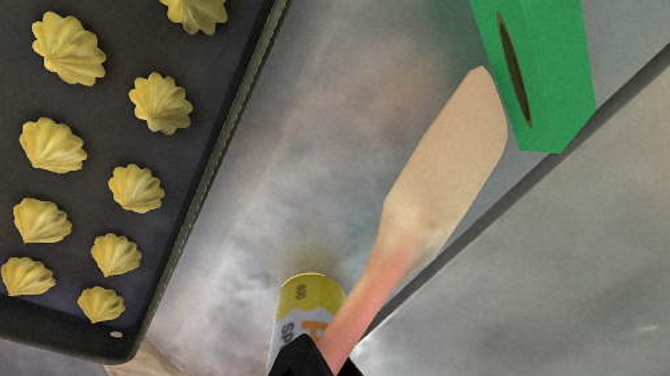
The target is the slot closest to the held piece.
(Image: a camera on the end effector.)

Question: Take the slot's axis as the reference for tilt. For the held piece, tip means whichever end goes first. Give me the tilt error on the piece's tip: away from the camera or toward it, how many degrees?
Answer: Away from the camera, 7°

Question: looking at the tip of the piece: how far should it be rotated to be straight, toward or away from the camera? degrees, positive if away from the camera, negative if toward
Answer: -7°

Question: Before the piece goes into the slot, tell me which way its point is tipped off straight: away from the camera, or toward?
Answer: Away

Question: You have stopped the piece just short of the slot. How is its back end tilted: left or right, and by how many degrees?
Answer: Right, 7°

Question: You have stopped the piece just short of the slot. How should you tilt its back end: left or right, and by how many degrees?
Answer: Left, 7°

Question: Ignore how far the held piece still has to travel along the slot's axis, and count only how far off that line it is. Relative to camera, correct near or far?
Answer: Near
